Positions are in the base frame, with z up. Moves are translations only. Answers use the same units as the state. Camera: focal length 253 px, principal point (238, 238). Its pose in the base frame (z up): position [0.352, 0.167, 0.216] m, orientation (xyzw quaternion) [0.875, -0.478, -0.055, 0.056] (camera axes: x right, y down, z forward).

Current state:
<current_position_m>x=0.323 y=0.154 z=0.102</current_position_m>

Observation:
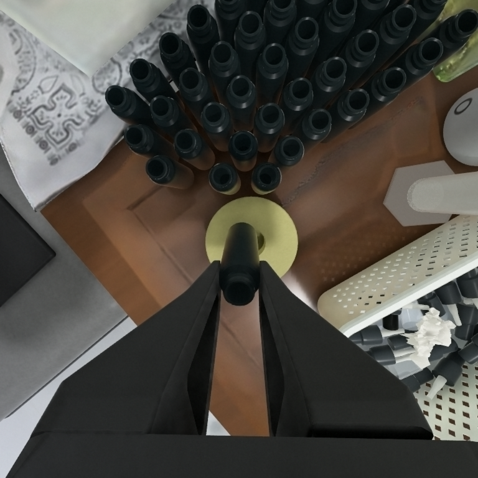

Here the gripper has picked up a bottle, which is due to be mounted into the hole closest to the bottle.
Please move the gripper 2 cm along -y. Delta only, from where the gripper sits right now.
x=0.000 y=-0.020 z=0.000
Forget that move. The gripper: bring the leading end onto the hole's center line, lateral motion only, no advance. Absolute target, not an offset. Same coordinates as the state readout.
x=0.318 y=0.144 z=0.102
